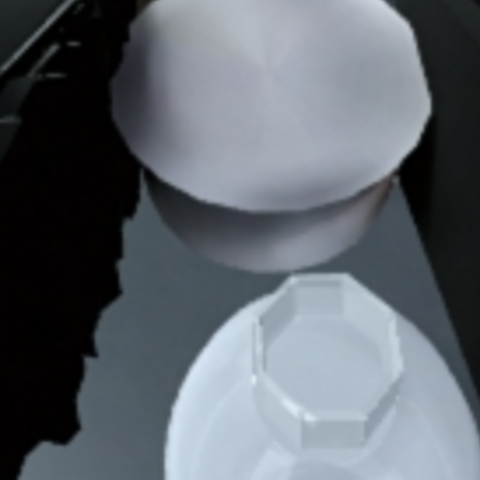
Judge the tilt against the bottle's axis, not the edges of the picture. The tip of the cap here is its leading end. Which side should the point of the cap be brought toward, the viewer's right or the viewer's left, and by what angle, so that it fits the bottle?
The viewer's right, 3°
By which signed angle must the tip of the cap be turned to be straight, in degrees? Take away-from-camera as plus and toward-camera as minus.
-7°
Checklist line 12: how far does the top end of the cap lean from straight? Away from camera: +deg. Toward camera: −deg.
-7°
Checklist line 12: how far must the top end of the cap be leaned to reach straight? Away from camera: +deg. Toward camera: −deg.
7°
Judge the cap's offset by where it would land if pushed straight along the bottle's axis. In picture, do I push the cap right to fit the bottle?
Yes
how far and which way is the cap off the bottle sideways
8 mm left
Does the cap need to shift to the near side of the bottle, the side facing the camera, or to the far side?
near
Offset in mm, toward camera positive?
-3 mm
